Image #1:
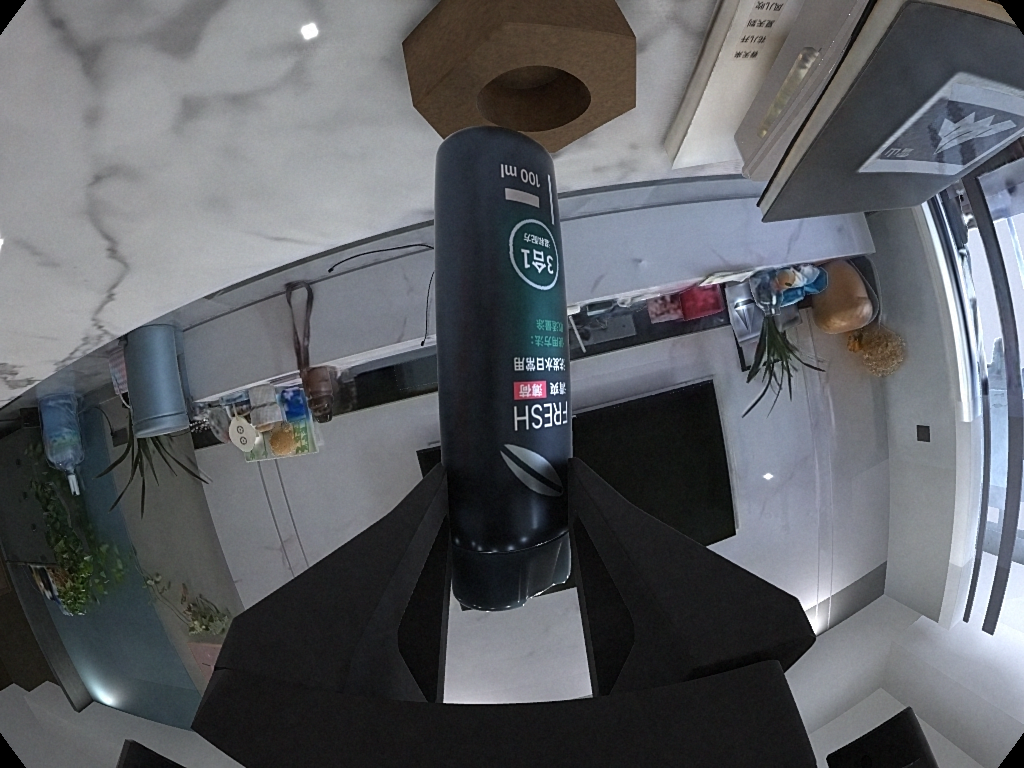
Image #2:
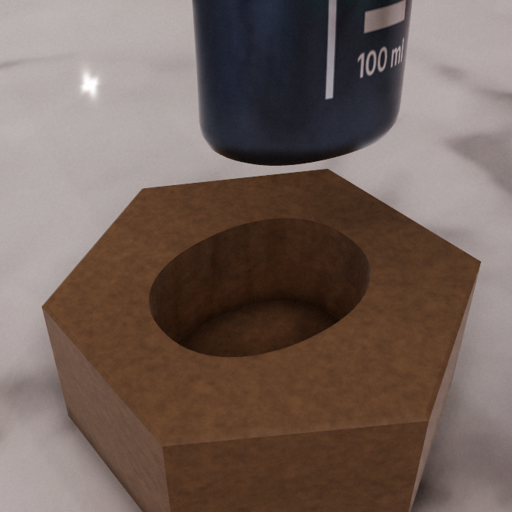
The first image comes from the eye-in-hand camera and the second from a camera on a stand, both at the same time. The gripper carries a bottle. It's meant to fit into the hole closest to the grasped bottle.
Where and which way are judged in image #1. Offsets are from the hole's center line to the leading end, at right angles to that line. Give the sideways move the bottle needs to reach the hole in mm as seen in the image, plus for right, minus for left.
+17 mm
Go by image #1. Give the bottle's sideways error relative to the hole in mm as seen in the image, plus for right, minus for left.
-17 mm
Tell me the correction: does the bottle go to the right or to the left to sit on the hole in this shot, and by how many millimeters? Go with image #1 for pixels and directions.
To the right, 17 millimeters
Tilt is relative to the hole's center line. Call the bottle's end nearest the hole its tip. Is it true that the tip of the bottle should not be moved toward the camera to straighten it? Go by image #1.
No
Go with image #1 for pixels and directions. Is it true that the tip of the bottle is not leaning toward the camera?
Yes
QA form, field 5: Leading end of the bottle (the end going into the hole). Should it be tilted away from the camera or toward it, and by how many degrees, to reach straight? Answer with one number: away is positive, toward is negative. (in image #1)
-2°
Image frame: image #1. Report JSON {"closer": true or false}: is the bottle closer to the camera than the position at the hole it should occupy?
{"closer": true}
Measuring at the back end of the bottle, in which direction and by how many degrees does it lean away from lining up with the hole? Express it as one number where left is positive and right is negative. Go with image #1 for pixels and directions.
+10°
